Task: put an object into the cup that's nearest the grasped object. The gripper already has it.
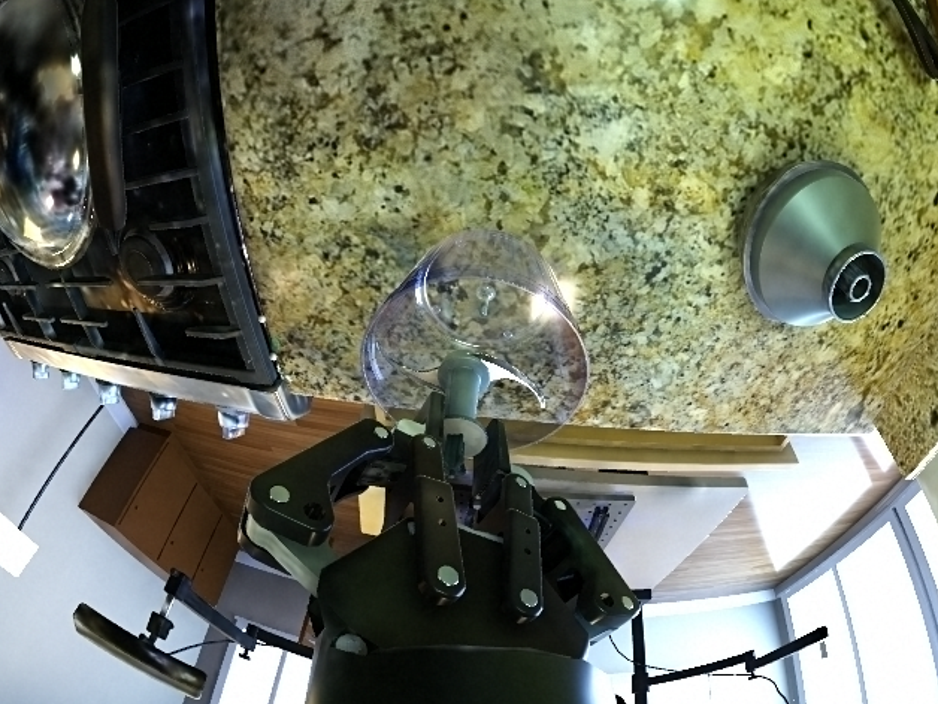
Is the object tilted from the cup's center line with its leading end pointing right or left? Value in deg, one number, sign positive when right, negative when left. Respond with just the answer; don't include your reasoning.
-3
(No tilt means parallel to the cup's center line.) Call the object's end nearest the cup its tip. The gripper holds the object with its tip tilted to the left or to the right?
The tip is tilted to the left.
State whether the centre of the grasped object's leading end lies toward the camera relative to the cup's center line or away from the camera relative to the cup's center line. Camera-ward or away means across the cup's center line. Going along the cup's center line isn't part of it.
toward
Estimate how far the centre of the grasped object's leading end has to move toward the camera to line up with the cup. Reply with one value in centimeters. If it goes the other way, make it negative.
-0.9
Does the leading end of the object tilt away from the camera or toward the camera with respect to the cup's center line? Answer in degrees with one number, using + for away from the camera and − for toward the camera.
6
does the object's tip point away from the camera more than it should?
yes
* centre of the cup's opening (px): [472, 379]
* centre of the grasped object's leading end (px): [464, 367]
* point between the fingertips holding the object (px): [458, 422]
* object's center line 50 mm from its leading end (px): [458, 429]
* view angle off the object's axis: 35°
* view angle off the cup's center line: 43°
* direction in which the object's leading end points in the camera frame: [0.04, -0.54, 0.84]
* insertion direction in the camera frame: [0.10, -0.62, 0.78]
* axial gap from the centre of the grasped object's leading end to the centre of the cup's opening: 0.2 cm
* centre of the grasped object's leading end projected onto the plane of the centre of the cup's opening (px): [465, 365]
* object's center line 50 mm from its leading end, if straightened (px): [452, 436]
